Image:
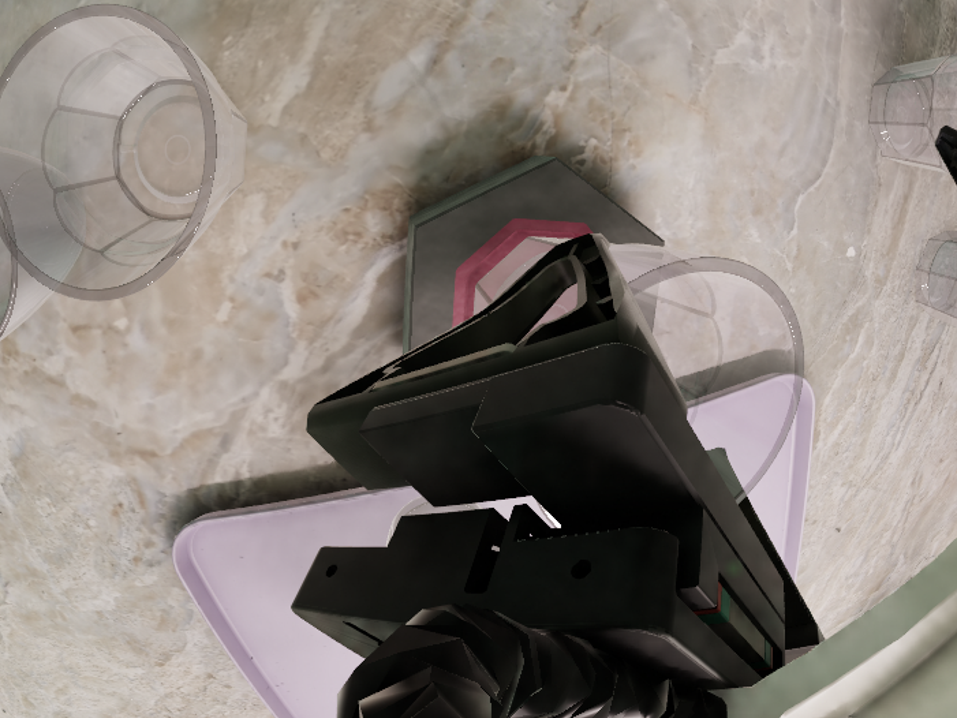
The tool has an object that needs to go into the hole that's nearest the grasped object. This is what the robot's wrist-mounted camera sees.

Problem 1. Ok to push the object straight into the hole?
No. Swing the object's rear end 4° left, pivoting on its leading end. Move the object 2.1 mm right and 2.1 mm down in the image. Then slide it straight in.
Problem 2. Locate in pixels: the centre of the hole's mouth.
(541, 308)
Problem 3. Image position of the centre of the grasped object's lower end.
(550, 316)
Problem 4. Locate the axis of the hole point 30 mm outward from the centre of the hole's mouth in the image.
(565, 330)
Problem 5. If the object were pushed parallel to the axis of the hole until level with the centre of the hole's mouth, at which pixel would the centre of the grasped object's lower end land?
(536, 304)
